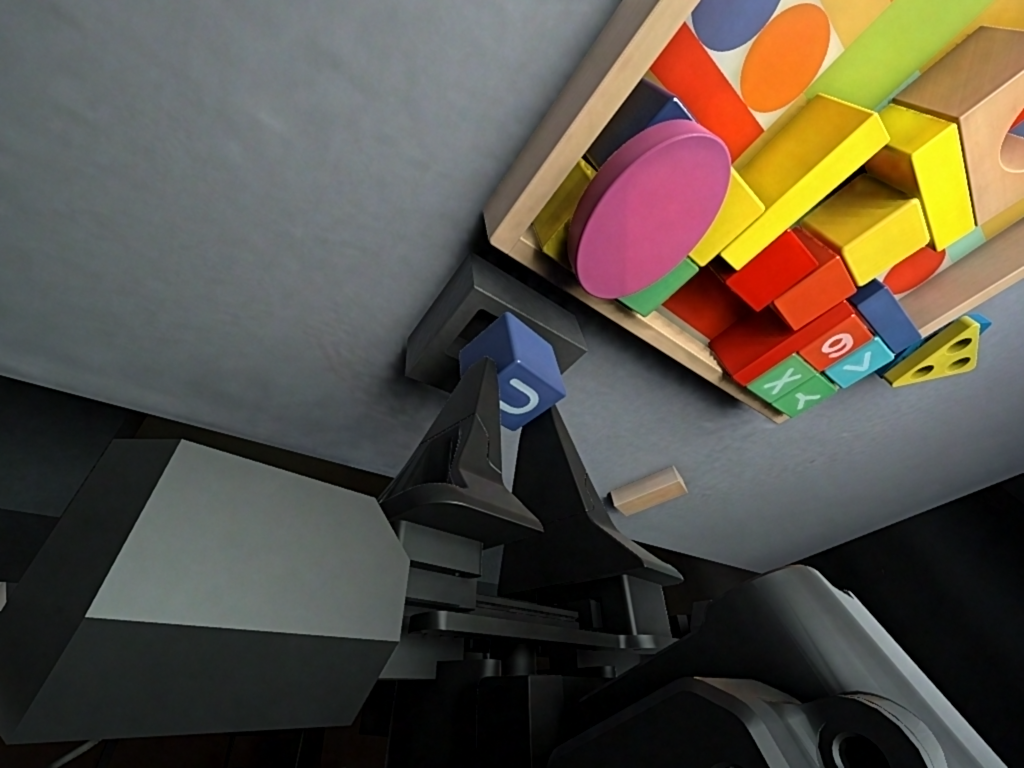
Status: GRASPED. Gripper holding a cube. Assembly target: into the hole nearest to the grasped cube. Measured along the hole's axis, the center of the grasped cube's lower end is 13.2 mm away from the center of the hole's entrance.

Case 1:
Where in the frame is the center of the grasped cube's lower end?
(505, 349)
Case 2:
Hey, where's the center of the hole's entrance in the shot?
(488, 344)
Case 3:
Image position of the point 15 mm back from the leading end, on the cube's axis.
(510, 373)
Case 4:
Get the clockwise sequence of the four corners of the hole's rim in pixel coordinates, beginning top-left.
(480, 307), (533, 336), (495, 376), (443, 353)
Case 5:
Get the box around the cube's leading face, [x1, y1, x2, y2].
[457, 309, 553, 383]
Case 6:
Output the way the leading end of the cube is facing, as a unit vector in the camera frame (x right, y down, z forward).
[-0.14, -0.71, 0.69]
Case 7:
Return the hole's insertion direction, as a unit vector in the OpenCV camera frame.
[-0.13, -0.72, 0.69]
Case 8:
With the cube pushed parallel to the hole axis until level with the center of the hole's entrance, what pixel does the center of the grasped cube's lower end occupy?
(502, 329)
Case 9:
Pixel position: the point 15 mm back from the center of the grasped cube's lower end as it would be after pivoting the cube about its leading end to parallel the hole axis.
(510, 373)
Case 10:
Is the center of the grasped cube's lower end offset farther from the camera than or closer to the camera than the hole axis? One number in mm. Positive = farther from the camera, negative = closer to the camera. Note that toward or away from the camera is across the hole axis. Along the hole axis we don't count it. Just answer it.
-7.5
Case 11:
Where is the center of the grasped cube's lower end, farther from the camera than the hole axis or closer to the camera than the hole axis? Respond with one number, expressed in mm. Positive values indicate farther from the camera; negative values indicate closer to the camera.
-7.5
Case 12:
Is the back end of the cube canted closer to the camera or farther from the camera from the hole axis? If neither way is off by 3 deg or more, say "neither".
neither
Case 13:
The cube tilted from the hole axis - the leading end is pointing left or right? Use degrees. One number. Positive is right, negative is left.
0
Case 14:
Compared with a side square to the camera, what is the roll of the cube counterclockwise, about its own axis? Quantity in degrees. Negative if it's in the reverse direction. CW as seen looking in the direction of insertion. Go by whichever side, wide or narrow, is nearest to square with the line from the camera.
35
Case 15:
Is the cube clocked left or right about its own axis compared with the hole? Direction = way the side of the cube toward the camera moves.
Right
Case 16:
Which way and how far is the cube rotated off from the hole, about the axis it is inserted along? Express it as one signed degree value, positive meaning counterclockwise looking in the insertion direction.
-9°
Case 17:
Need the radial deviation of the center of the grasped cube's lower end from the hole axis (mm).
10.3
